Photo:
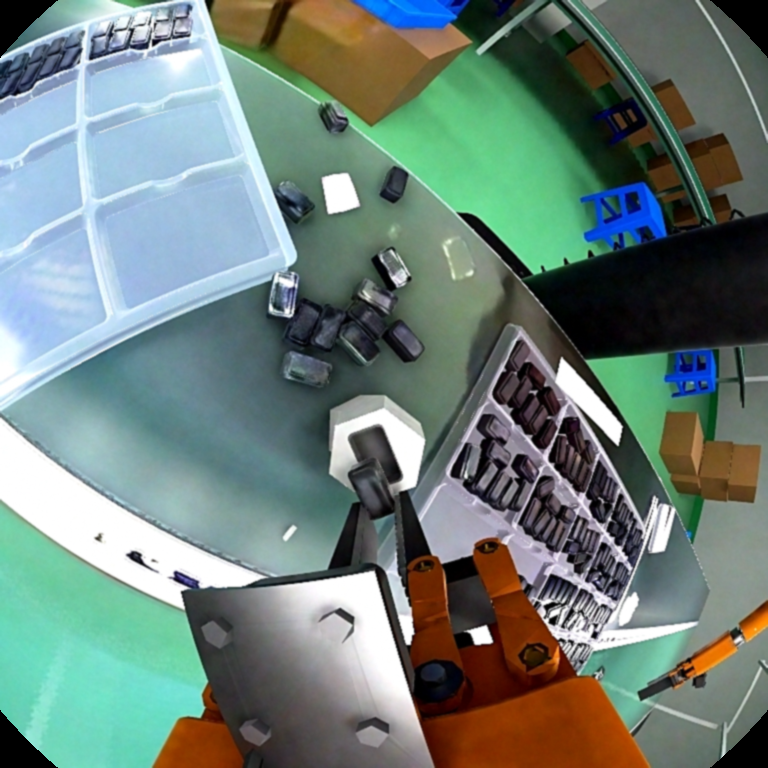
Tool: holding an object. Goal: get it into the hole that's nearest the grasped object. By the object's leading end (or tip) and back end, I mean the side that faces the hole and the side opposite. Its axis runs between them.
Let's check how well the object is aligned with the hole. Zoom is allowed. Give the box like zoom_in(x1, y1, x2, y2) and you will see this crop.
zoom_in(280, 360, 490, 570)
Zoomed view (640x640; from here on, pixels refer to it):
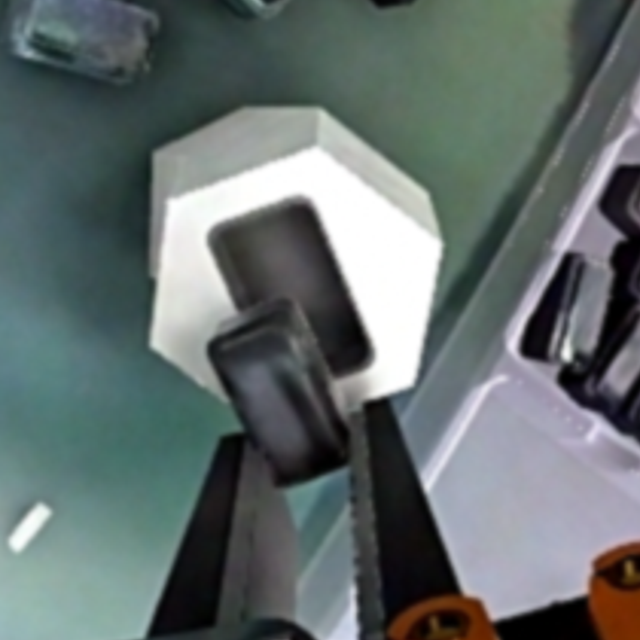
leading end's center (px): (285, 381)
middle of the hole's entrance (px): (292, 298)
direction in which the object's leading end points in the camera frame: [0.02, -0.02, 1.00]
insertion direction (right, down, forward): [0.02, -0.18, 0.98]
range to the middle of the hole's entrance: 17.0 cm
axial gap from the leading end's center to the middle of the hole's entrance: 3 mm
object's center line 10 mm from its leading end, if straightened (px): (282, 410)
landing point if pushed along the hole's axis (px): (286, 373)
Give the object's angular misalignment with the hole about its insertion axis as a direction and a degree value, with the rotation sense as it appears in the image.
anticlockwise 3 deg
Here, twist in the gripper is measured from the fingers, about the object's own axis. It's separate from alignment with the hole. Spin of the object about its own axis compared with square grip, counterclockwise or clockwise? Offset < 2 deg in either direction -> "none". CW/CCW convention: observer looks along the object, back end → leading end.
counterclockwise
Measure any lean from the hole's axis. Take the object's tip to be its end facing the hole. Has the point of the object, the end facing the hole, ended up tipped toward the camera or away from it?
Away from it
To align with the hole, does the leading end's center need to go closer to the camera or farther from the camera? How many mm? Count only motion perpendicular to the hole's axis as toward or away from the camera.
closer, 13 mm
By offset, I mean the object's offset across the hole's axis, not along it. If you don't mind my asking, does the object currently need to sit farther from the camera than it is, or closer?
closer
